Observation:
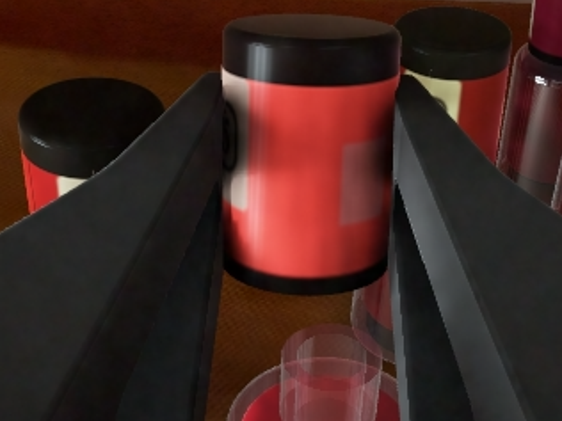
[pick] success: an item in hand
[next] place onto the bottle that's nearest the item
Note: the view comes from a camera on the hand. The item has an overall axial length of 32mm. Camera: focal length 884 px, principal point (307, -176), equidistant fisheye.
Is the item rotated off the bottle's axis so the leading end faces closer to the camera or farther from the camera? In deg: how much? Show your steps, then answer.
If it were straight, the item would be seen about 51° from end-on
It's seen about 66° from end-on
Its upper end leans 66 - 51 = 15° farther from the camera, so its leading end points closer to the camera
=> 15 degrees closer
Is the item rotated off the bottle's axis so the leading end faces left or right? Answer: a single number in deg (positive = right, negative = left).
1
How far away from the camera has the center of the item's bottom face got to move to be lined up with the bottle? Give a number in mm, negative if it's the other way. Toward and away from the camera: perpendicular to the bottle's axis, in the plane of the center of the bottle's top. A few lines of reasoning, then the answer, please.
Leading end at (304, 260), bottle at (331, 355)
Gap along the axis ≈ 10.2 mm
Pushed straight on, it lands at (302, 315)
Its miss has a component of 38.7 px farther from the camera
Scale that way ≈ 4.98 px/mm
Offset = 38.7 / 4.98 = 7.8 mm
=> -7.8
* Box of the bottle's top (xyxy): [280, 322, 382, 391]
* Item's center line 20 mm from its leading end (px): (309, 116)
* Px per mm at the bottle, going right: 7.8
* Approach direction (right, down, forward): [-0.03, 0.98, 0.19]
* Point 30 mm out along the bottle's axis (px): (344, 170)
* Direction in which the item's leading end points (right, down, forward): [-0.03, 1.00, -0.07]
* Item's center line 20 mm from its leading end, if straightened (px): (309, 133)
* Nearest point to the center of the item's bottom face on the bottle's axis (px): (335, 300)
